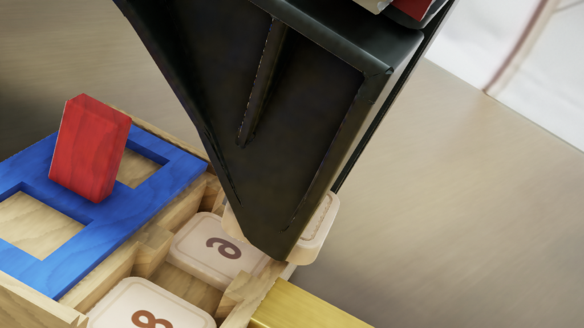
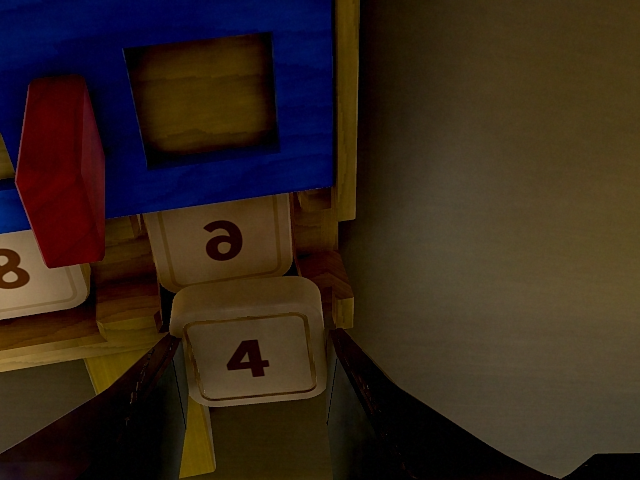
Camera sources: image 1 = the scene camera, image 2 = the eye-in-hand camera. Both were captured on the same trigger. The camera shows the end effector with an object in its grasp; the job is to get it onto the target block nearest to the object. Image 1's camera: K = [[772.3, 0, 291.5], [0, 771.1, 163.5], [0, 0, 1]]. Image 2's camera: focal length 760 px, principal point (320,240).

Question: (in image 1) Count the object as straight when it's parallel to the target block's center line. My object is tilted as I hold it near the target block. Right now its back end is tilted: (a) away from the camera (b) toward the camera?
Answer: b
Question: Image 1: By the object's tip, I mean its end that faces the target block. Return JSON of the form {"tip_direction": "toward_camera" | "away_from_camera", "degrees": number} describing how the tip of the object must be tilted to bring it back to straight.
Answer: {"tip_direction": "toward_camera", "degrees": 8}
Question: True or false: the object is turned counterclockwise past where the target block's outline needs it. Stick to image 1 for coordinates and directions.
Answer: True
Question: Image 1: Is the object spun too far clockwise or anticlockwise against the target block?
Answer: anticlockwise
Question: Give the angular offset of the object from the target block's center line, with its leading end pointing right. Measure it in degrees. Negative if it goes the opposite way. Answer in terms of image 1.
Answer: +4
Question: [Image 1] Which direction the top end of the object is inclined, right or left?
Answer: It is inclined to the left.
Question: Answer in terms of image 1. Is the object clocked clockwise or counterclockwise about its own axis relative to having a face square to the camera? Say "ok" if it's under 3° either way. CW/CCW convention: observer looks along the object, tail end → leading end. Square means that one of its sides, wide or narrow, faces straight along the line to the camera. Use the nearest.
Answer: clockwise
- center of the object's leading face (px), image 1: (278,221)
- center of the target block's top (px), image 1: (223,247)
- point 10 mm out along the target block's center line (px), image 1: (234,221)
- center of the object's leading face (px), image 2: (252,329)
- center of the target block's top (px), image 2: (222,240)
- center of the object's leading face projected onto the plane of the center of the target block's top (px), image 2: (243,278)
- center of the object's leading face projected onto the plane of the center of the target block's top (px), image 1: (262,260)
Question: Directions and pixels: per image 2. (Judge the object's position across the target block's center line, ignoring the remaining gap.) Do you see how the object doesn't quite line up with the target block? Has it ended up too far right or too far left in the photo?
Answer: It's ended up too far right.
